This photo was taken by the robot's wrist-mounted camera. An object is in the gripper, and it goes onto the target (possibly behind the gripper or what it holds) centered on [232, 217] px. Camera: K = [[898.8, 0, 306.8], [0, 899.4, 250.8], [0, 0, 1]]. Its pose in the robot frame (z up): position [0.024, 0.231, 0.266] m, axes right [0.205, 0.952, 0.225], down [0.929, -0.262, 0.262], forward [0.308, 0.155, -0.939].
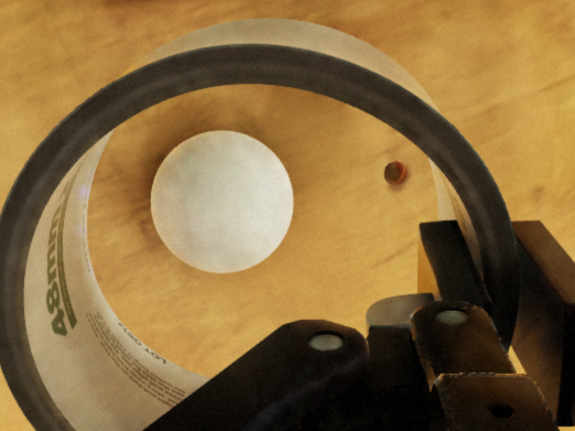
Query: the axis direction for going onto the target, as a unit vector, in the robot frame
[0.00, 0.00, -1.00]
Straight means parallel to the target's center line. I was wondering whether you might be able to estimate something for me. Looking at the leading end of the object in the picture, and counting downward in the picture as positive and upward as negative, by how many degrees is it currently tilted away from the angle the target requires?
-3°
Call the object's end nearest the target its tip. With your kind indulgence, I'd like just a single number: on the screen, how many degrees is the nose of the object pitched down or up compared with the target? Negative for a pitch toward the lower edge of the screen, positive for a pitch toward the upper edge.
+3°
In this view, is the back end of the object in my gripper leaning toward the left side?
Yes
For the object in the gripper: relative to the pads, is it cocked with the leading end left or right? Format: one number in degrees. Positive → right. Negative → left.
0
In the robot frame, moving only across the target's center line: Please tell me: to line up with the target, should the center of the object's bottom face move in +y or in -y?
-y
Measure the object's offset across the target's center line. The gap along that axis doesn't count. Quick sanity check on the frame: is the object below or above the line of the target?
Above
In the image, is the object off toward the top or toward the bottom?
Top
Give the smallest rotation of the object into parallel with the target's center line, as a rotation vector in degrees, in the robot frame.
[-13, -1, 0]
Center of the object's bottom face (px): [259, 224]
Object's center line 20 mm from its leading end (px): [255, 253]
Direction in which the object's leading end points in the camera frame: [-0.01, -0.32, 0.95]
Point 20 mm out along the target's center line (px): [245, 236]
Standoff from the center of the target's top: 35.3 mm
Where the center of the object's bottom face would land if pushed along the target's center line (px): [235, 192]
